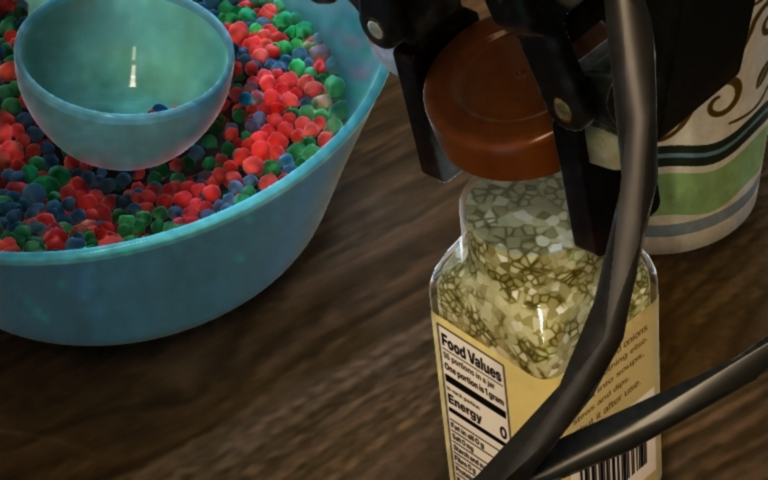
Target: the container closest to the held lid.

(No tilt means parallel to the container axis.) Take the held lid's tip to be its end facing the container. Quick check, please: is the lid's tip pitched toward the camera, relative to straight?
No

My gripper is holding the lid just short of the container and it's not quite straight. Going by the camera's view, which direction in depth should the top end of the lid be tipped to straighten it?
Away from the camera

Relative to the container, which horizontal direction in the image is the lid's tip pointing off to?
Right

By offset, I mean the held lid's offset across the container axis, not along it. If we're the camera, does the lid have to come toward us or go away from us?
away from us
